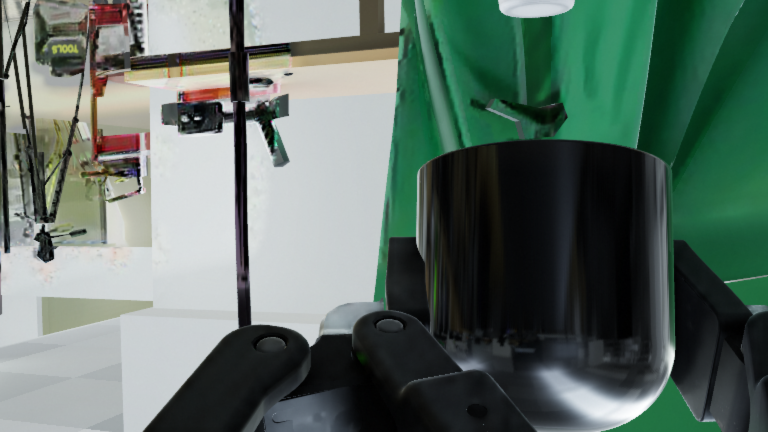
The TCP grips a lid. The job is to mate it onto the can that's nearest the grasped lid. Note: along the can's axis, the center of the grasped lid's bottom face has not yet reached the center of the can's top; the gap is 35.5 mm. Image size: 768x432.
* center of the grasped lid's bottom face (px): (540, 178)
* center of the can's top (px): (536, 10)
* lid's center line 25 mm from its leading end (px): (540, 293)
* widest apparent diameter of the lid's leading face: 254 px
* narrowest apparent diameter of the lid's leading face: 69 px
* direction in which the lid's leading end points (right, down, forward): [0.05, -0.97, 0.22]
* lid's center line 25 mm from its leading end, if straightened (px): (541, 293)
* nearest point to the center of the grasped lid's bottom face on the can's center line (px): (538, 178)
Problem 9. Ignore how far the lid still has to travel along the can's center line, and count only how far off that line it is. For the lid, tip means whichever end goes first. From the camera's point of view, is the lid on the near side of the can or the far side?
The far side.
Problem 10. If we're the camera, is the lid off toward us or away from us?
away from us
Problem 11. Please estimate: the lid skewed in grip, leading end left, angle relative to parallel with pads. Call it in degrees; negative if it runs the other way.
-2.5
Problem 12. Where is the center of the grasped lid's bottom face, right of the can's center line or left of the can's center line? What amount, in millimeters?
0 mm
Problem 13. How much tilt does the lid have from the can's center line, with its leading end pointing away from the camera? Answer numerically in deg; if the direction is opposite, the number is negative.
15.2
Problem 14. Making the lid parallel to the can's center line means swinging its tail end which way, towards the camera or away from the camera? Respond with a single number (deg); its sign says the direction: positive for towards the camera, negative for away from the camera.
-15.2
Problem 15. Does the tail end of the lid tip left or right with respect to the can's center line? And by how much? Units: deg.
0.7° left
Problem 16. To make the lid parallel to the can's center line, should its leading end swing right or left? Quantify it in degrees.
0.7° left
